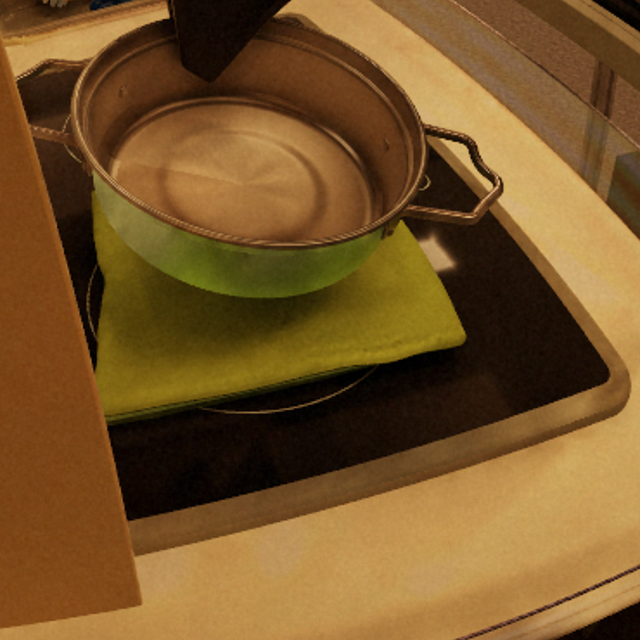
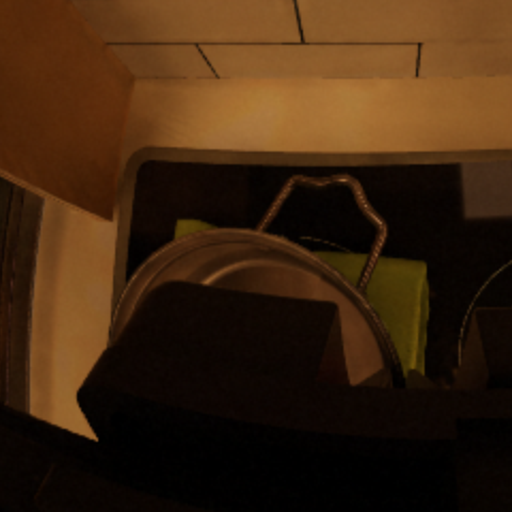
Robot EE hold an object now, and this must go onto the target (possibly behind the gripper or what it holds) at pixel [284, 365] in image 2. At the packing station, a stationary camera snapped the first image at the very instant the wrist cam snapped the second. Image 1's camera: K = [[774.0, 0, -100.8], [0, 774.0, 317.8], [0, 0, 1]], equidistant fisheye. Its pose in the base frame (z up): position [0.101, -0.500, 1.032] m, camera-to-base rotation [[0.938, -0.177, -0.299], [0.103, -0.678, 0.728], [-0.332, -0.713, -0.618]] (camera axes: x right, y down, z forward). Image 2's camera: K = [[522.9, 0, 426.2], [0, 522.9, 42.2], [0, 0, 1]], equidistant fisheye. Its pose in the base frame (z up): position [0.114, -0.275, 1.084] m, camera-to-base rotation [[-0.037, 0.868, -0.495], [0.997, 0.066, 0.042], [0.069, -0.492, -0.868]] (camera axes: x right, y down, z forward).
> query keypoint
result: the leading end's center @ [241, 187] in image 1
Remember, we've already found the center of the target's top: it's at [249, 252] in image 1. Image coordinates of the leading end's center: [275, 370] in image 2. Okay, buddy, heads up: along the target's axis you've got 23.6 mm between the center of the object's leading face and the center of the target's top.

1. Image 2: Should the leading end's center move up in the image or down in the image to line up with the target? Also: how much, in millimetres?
0.4 mm down
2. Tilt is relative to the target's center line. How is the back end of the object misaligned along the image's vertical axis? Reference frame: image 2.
Tilted down
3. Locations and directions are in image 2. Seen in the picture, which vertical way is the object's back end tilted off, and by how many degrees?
Down, 7.5°
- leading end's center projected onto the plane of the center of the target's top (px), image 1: [246, 249]
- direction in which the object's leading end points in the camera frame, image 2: [0.12, 0.37, 0.92]
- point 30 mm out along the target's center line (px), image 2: [267, 372]
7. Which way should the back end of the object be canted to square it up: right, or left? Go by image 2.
It should be canted right.
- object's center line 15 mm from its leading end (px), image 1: [247, 148]
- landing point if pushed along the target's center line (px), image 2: [288, 364]
